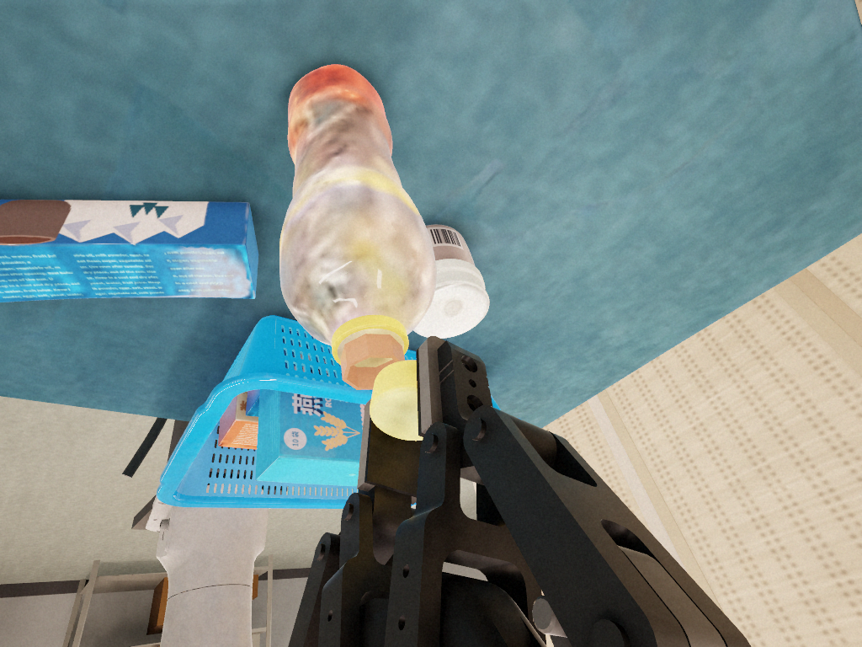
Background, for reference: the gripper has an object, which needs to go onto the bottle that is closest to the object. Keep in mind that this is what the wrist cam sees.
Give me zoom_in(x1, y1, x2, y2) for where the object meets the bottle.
zoom_in(290, 270, 520, 500)
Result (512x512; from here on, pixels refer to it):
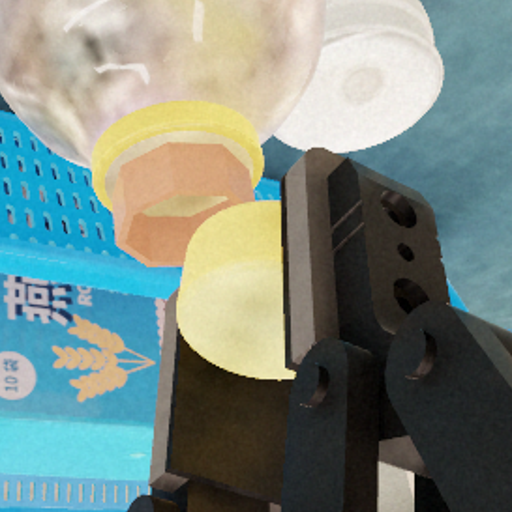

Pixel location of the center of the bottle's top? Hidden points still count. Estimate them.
[187, 230]

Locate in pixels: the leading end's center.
[276, 259]

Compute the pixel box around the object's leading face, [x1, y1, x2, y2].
[187, 196, 366, 315]

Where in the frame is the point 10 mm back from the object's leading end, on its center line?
[272, 308]

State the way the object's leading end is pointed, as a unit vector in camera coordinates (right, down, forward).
[0.04, -0.65, 0.76]

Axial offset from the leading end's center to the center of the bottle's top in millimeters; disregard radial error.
9.1 mm

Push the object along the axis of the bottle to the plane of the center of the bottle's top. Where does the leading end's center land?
[267, 214]

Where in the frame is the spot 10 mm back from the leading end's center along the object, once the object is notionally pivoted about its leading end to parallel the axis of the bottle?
[288, 313]

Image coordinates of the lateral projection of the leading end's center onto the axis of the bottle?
[194, 276]

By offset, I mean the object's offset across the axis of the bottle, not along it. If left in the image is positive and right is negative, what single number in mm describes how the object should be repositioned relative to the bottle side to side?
+13.6 mm

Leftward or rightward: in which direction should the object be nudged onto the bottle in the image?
Leftward

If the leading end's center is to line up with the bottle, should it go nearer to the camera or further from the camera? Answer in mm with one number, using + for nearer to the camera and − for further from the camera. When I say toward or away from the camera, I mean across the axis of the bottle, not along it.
-0.3

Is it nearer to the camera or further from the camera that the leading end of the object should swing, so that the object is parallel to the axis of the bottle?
Nearer

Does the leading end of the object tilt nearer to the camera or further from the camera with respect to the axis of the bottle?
Further

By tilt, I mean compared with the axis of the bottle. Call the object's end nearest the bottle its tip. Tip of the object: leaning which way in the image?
Right

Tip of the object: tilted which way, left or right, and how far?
13° to the right
